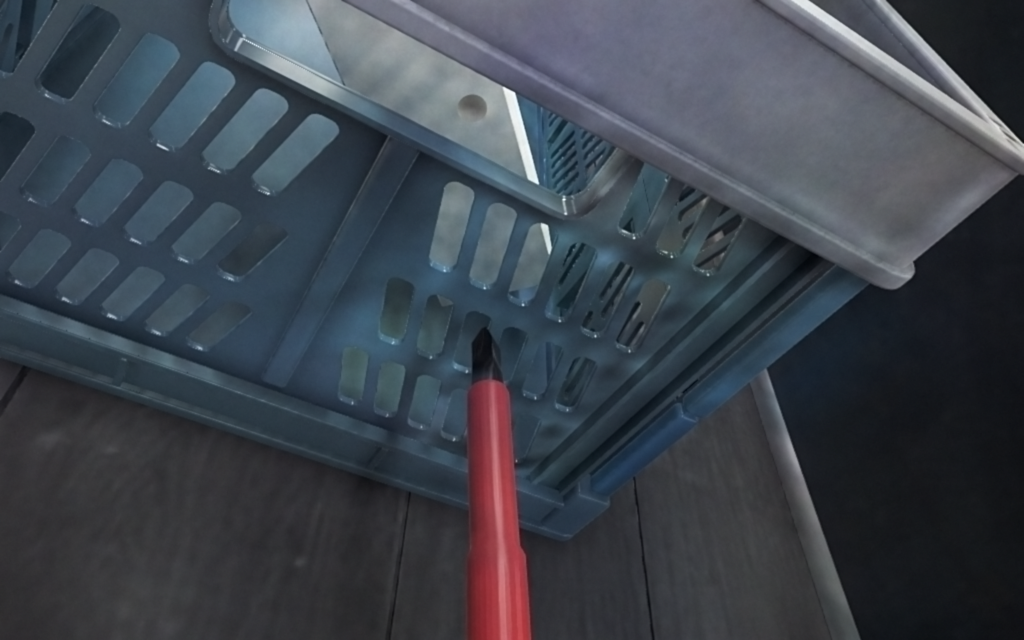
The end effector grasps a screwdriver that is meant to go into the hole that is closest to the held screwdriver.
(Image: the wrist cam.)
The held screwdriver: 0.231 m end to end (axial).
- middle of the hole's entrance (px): [472, 108]
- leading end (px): [485, 328]
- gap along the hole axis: 84 mm
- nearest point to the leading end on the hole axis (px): [486, 336]
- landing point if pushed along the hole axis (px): [471, 101]
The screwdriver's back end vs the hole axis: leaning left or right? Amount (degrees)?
left, 1 degree
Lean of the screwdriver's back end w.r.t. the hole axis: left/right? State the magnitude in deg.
left, 1 degree
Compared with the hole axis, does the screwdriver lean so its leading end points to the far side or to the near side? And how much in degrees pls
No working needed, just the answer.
0 degrees
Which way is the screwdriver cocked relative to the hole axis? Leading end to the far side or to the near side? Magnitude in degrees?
0 degrees
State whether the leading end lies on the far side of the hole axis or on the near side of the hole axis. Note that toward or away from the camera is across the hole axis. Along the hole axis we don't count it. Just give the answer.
near side
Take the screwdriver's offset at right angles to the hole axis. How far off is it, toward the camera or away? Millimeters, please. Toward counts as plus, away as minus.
+2 mm
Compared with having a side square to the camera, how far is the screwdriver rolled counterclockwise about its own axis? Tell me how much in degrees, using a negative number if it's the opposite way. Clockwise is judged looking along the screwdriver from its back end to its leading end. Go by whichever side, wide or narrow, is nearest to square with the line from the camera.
+21
